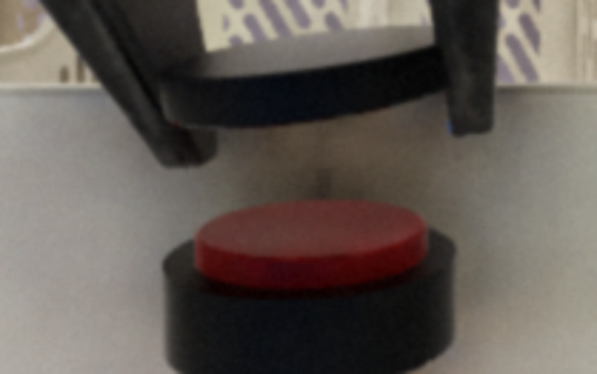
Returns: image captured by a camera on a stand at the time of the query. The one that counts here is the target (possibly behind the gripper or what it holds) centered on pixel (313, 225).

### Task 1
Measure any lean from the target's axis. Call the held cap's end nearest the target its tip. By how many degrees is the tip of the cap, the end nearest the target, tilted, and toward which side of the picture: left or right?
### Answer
7° to the right

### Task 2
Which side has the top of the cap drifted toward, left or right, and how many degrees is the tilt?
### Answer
Left, 7°

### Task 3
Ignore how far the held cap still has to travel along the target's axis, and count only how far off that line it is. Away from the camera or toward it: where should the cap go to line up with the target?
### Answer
Toward it

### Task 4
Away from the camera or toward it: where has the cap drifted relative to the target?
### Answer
Away from it

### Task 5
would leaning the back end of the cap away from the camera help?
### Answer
yes
